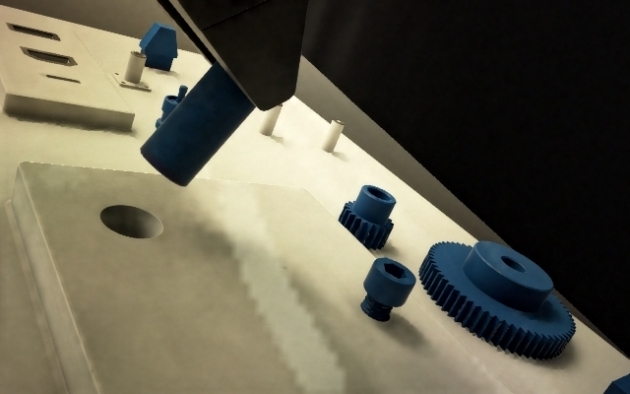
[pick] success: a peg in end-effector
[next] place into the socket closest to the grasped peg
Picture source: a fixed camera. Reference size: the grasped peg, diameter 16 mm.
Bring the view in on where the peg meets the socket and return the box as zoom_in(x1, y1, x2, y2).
zoom_in(0, 30, 260, 290)
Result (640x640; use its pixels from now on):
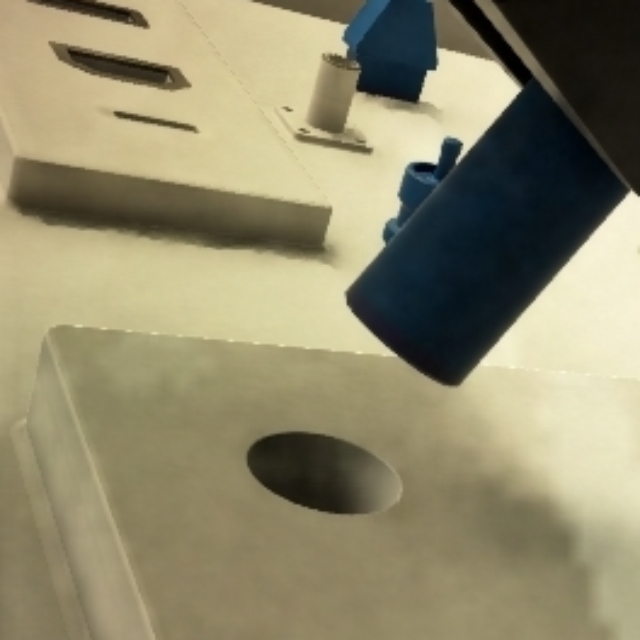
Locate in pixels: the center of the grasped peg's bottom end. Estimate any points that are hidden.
(400, 342)
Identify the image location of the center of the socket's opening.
(326, 471)
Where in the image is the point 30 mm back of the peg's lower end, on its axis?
(578, 139)
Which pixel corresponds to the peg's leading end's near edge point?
(402, 360)
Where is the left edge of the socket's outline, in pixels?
(248, 450)
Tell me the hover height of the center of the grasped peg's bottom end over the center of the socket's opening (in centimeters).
1.58 cm
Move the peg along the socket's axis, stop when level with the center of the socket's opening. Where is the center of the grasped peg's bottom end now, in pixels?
(363, 461)
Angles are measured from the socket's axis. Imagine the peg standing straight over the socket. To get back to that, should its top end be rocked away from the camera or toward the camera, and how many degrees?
Toward the camera, 12 degrees.
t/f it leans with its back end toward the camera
false
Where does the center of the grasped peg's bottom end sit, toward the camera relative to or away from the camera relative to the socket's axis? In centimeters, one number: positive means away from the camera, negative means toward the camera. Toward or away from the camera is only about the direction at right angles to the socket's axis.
0.44
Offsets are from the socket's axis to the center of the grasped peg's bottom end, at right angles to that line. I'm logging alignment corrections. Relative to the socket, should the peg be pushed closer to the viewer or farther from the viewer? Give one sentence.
It should be pushed closer to the viewer.
